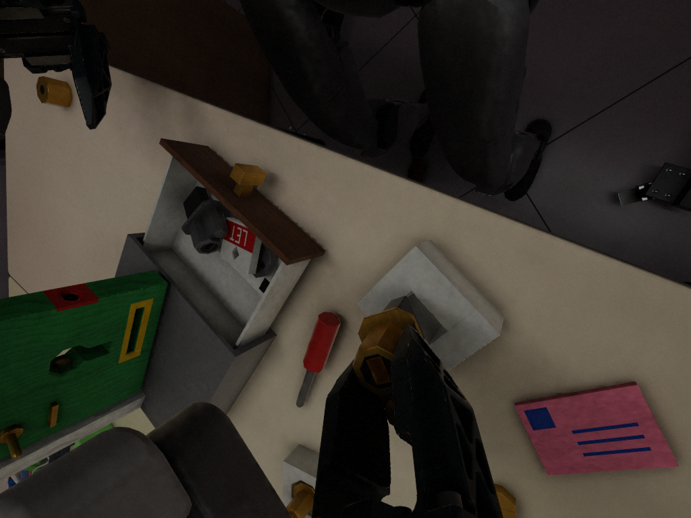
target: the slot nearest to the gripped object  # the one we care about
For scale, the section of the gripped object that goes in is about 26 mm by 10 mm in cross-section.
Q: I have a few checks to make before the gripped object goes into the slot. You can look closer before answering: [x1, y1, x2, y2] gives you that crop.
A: [300, 240, 470, 410]
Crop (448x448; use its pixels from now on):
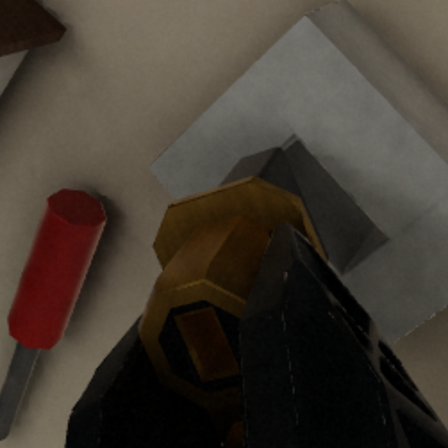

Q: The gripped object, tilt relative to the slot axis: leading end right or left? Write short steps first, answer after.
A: Leading end at [284, 208]
50 mm back along its center line: [218, 324]
If it were straight, that would be at [183, 305]
The difference has a component of 35.5 px right
At about 6.07 px/mm, that's 35.5 / 6.07 = 5.8 mm
Its rear end leans asin(5.8 / 50) = 7° that way, so its leading end points left
Answer: left

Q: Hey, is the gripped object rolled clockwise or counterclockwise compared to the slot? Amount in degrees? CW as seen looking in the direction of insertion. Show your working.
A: Across its leading end, its midline runs from [259, 150] to [309, 265]
Matched to the slot, that would run from [239, 162] to [329, 254]
So it's rolled about 22° clockwise
Answer: clockwise, 22°

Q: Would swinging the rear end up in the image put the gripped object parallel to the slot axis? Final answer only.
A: yes

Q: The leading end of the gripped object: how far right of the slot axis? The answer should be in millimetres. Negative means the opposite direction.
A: -1.9

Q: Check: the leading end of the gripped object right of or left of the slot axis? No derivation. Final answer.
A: left

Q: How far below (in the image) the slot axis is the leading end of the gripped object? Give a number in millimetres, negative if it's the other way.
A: -4.9

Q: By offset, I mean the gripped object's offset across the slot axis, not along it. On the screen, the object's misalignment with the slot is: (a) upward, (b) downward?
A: (a) upward

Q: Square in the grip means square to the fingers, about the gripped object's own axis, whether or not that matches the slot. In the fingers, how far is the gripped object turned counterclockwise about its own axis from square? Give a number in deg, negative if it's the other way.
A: -14
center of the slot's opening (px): [318, 204]
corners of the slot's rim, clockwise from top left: [252, 172], [294, 134], [389, 238], [343, 274]
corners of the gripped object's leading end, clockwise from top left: [237, 158], [282, 143], [331, 259], [287, 271]
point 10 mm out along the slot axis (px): [305, 218]
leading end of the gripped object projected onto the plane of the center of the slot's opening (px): [311, 182]
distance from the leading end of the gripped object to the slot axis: 5.2 mm
